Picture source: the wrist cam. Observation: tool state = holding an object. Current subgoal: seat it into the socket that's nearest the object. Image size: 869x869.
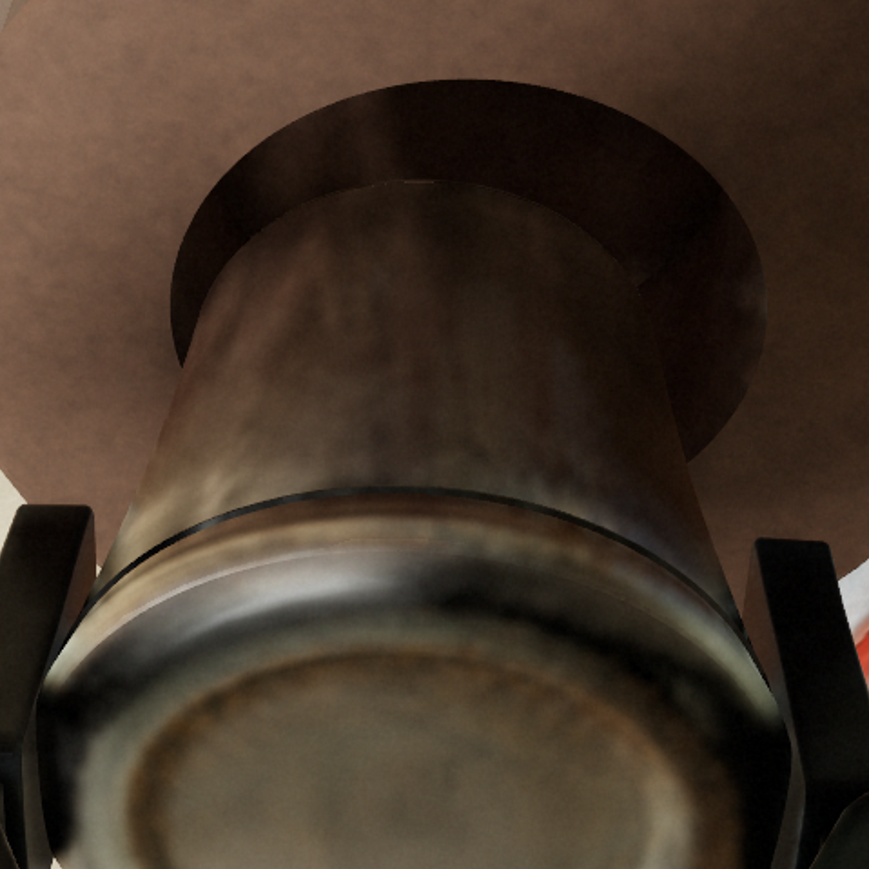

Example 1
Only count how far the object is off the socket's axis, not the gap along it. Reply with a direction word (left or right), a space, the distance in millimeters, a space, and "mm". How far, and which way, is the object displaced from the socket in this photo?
left 4.3 mm
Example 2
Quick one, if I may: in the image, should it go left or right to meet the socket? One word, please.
right
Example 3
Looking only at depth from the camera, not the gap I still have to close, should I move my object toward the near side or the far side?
Toward the near side.
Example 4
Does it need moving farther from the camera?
No.
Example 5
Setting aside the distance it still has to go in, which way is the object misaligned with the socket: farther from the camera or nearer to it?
Farther
